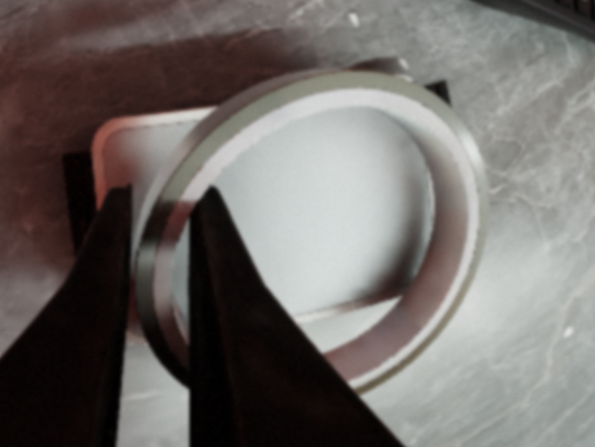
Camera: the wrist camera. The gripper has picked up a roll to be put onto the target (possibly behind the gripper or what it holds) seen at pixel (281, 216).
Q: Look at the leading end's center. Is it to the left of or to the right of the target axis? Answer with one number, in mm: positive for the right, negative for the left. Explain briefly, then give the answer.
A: Leading end at [313, 243], target at [281, 216]
Gap along the axis ≈ 12.5 mm
Pushed straight on, it lands at [301, 235]
Its miss has a component of 20.3 px to the right
Scale that way ≈ 3.45 px/mm
Offset = 20.3 / 3.45 = 5.9 mm
Final answer: 5.9

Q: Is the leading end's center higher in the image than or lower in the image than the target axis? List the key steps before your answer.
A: Leading end at [313, 243], target at [281, 216]
Gap along the axis ≈ 12.5 mm
Pushed straight on, it lands at [301, 235]
Its miss has a component of 20.5 px toward the bottom of the picture
Scale that way ≈ 3.4 px/mm
Offset = 20.5 / 3.4 = 6.0 mm
Final answer: lower

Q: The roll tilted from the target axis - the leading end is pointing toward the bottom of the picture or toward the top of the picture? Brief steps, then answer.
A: Leading end at [313, 243]
10 mm back along its center line: [327, 258]
If it were straight, that would be at [324, 251]
The difference has a component of 7.6 px toward the bottom of the picture
At about 3.94 px/mm, that's 7.6 / 3.94 = 1.9 mm
Its rear end leans asin(1.9 / 10) = 11° that way, so its leading end points toward the top of the picture
Final answer: up

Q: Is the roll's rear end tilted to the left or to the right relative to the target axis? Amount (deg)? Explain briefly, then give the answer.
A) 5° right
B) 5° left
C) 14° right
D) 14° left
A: Leading end at [313, 243]
10 mm back along its center line: [327, 258]
If it were straight, that would be at [324, 251]
The difference has a component of 3.4 px to the right
At about 4.01 px/mm, that's 3.4 / 4.01 = 0.8 mm
Its rear end leans asin(0.8 / 10) = 5° that way, so its leading end points to the left
Final answer: A

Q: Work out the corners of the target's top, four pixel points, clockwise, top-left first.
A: [87, 119], [419, 67], [446, 282], [112, 348]

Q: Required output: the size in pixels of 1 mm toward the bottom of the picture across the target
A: 3.4

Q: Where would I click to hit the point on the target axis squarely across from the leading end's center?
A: [291, 223]

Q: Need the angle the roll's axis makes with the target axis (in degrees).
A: 12
